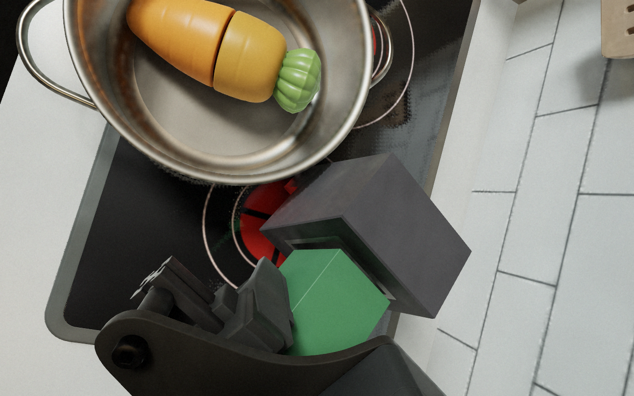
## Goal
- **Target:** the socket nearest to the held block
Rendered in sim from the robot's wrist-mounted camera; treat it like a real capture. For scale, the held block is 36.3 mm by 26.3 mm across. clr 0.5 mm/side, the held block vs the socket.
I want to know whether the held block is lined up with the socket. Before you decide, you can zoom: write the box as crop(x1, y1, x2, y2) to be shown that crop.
crop(190, 146, 440, 396)
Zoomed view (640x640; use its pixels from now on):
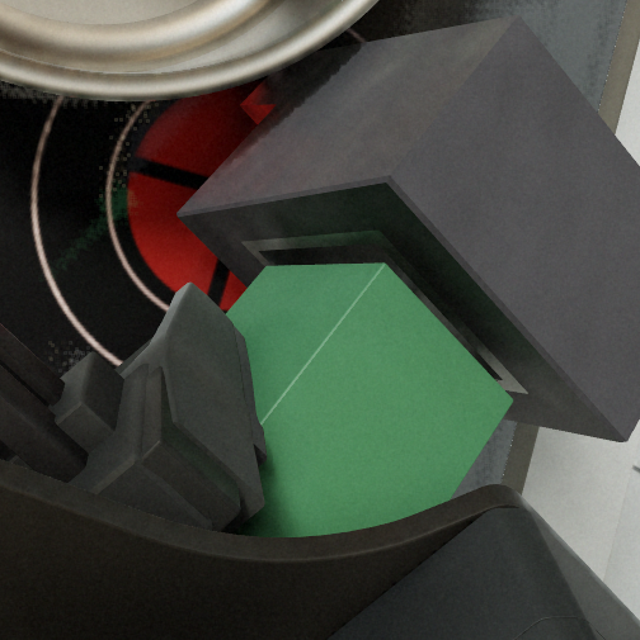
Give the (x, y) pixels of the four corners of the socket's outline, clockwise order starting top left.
(257, 250), (377, 243), (503, 380), (363, 360)
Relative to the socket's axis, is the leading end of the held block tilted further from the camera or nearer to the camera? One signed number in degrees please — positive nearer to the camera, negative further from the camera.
1
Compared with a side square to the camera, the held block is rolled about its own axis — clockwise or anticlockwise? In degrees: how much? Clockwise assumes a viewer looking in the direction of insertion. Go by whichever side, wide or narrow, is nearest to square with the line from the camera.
25° clockwise
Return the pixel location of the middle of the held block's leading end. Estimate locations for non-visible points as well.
(378, 326)
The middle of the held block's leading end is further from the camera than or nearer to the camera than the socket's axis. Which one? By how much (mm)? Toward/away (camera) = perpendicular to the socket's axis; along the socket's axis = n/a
6.2 mm nearer
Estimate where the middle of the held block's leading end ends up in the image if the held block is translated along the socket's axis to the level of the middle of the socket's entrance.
(391, 309)
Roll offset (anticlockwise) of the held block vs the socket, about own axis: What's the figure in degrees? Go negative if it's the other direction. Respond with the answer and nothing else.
1
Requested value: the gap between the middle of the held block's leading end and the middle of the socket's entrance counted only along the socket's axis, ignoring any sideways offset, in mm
3.2
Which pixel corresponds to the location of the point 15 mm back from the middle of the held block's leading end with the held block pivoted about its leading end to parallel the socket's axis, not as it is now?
(316, 410)
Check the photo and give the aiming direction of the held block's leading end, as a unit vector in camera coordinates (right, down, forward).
[0.60, -0.68, 0.42]
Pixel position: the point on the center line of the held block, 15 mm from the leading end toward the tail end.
(315, 410)
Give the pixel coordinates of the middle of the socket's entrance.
(369, 309)
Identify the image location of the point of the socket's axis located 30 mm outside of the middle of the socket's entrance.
(244, 476)
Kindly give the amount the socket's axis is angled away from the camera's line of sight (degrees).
71
